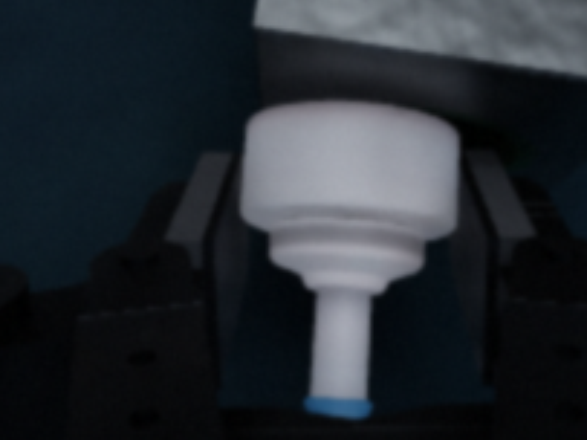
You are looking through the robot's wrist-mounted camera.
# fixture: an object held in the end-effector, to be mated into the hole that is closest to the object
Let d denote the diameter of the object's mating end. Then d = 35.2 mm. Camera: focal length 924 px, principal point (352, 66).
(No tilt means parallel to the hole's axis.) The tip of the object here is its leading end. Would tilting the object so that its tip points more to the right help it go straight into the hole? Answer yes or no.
yes
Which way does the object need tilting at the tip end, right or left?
Right
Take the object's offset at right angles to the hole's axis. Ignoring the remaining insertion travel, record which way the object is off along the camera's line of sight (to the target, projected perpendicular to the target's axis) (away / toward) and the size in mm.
Toward, 9.3 mm
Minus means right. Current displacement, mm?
10.4 mm
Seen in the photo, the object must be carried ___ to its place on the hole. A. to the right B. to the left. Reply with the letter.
A
